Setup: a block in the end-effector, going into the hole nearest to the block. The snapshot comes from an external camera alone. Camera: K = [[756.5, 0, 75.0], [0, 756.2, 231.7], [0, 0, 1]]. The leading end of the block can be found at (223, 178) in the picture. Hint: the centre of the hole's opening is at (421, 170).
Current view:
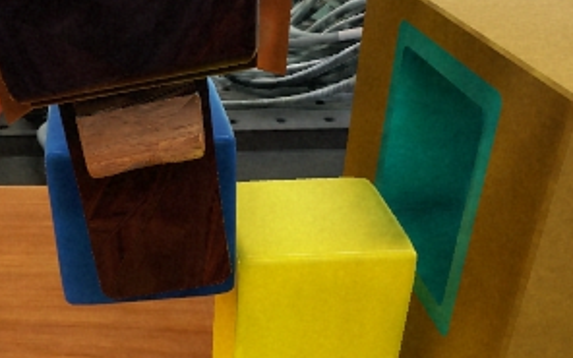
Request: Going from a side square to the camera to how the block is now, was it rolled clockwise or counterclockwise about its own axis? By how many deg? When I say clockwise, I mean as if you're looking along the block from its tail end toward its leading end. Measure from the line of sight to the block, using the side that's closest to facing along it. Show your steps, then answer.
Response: Across its leading end, its midline runs from (223, 249) to (223, 98)
Square to the camera, that would run from (229, 263) to (216, 92)
So it's rolled about 29° clockwise
Answer: Clockwise, 29°
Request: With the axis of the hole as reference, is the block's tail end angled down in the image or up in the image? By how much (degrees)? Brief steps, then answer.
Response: Leading end at (223, 178)
30 mm back along its center line: (57, 193)
If it were straight, that would be at (57, 185)
The difference has a component of 8.2 px down in the image
At about 5.49 px/mm, that's 8.2 / 5.49 = 1.5 mm
Its tail end leans asin(1.5 / 30) = 3° that way, so its leading end points up in the image
Answer: Down, 3°
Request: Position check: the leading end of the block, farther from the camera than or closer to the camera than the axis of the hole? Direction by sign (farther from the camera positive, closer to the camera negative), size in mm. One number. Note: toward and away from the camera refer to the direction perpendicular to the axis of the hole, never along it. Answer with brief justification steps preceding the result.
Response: Leading end at (223, 178), hole at (421, 170)
Gap along the axis ≈ 35.1 mm
Pushed straight in, it lands at (422, 171)
Its miss has a component of 0.8 px closer to the camera
Scale that way ≈ 2.28 px/mm
Offset = 0.8 / 2.28 = 0.4 mm
Answer: -0.4
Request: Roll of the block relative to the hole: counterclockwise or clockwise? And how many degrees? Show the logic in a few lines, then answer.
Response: Across its leading end, its midline runs from (223, 249) to (223, 98)
Matched to the hole, that would run from (223, 251) to (222, 97)
So it's rolled about 2° clockwise
Answer: Clockwise, 2°
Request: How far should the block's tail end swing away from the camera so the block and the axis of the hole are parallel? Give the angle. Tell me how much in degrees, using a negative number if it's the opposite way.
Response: 0
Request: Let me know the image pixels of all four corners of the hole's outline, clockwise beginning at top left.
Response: (404, 42), (486, 111), (441, 309), (376, 210)
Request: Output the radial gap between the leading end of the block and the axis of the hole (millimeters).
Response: 0.4 mm
